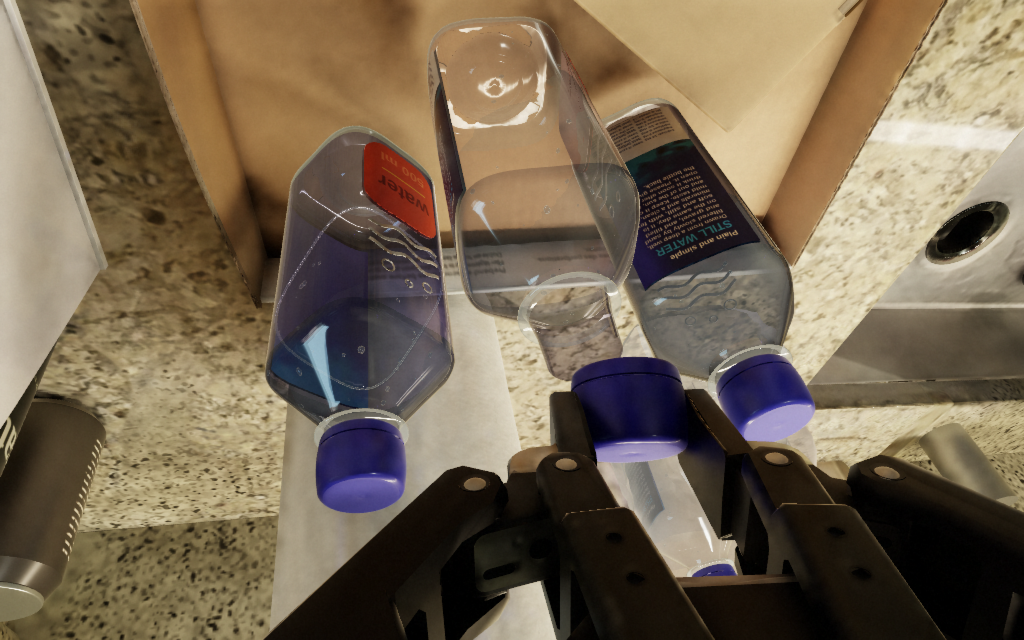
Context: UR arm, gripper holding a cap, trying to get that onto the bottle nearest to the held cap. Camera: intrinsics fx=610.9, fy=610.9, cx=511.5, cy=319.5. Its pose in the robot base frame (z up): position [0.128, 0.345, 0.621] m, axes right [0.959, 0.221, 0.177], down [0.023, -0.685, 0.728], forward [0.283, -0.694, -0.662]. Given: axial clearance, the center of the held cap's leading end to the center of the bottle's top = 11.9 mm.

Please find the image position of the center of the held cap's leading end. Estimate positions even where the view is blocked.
(624, 374)
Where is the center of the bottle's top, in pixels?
(584, 357)
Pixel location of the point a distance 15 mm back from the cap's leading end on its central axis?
(629, 427)
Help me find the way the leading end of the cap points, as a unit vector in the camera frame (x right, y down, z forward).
[-0.02, -0.92, 0.40]
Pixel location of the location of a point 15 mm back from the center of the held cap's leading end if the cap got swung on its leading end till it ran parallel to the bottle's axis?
(641, 419)
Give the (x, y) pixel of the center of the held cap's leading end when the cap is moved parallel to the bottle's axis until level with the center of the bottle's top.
(611, 341)
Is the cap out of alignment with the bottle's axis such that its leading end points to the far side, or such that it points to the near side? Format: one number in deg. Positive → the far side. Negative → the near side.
-15
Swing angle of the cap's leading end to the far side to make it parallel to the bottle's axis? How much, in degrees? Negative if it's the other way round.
15
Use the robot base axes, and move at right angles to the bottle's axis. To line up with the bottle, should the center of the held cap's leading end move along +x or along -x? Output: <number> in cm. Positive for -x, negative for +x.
0.60
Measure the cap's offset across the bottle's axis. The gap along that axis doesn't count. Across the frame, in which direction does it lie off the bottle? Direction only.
right
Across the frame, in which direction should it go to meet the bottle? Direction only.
left
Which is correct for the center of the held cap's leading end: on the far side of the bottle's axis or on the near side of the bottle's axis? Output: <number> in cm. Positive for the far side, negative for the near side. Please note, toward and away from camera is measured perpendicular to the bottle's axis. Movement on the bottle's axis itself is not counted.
-0.32
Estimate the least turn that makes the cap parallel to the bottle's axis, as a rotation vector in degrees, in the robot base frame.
[-20, 4, 0]
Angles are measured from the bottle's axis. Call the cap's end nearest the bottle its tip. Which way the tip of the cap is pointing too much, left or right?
It points too much to the right.
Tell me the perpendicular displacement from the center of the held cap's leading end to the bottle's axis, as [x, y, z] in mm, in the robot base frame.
[-6.0, -7.3, 0.0]
